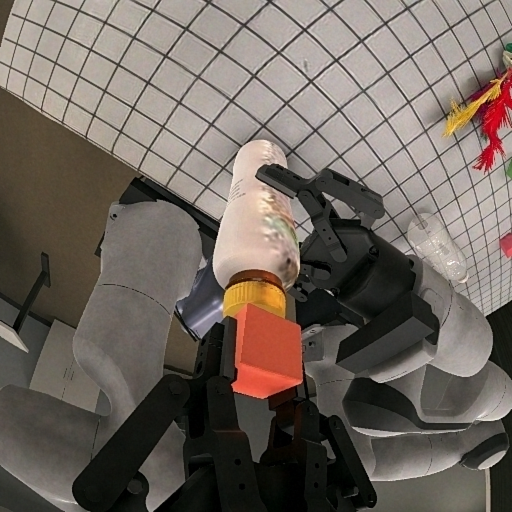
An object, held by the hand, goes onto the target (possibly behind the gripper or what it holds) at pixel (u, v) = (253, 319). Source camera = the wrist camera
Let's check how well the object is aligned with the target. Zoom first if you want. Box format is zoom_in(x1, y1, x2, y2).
zoom_in(160, 270, 320, 430)
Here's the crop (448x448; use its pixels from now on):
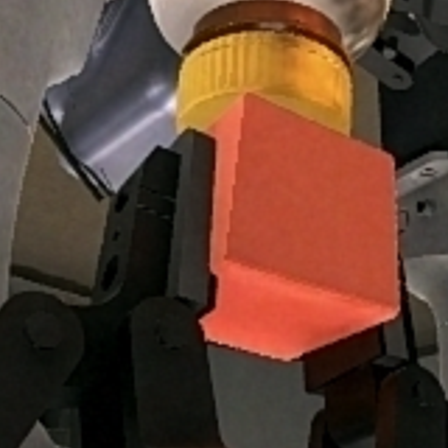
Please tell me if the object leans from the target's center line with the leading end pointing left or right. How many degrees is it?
Right, 2 deg
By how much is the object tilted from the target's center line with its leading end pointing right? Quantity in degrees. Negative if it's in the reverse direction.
2
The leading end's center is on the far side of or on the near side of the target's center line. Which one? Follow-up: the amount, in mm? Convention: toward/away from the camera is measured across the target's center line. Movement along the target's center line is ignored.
Near side, 5 mm
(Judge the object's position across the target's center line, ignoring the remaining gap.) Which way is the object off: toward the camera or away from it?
Toward the camera, 5 mm.
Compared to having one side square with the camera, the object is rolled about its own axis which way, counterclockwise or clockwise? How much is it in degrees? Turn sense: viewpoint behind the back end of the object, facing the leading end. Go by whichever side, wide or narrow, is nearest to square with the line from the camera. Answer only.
Clockwise, 31 deg
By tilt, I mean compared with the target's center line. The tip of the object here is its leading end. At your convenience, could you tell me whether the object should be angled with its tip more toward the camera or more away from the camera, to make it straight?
Toward
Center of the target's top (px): (262, 138)
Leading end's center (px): (274, 163)
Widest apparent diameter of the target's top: 171 px
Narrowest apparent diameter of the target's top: 81 px
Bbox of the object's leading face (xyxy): [161, 86, 396, 221]
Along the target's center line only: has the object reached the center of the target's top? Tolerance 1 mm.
No
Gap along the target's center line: 9 mm
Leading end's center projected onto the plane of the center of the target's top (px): (276, 127)
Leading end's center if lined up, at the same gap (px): (260, 173)
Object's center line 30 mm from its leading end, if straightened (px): (269, 303)
